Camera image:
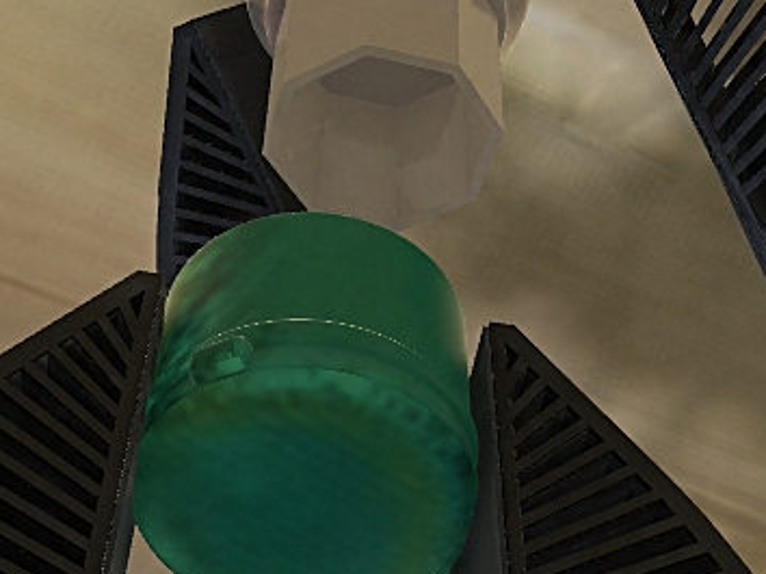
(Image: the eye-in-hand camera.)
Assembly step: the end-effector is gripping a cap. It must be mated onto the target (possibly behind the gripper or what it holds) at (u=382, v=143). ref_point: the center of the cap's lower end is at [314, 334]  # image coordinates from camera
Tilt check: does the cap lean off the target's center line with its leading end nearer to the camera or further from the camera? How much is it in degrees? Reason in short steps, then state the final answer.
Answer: If it were straight, the cap would be seen about 46° from end-on
It's seen about 40° from end-on
Its tail end leans 46 - 40 = 6° nearer to the camera, so its leading end points further from the camera
Answer: 6 deg further

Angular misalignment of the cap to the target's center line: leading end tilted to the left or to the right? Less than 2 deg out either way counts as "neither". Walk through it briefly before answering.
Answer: Leading end at [314, 334]
20 mm back along its center line: [305, 463]
If it were straight, that would be at [304, 478]
The difference has a component of 0.9 px to the right
At about 10.04 px/mm, that's 0.9 / 10.04 = 0.1 mm
Its tail end leans asin(0.1 / 20) = 0° that way
Answer: neither

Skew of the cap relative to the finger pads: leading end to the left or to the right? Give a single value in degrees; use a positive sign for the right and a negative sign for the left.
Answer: 0

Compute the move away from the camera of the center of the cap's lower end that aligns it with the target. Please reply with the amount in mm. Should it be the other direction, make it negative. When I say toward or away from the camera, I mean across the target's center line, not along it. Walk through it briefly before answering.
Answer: Leading end at [314, 334], target at [382, 143]
Gap along the axis ≈ 22.4 mm
Pushed straight on, it lands at [323, 198]
Its miss has a component of 57.9 px further from the camera
Scale that way ≈ 6.5 px/mm
Offset = 57.9 / 6.5 = 8.9 mm
Answer: -8.9

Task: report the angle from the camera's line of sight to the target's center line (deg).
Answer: 39

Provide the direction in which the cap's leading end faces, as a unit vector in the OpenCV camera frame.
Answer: [0.03, -0.59, 0.81]
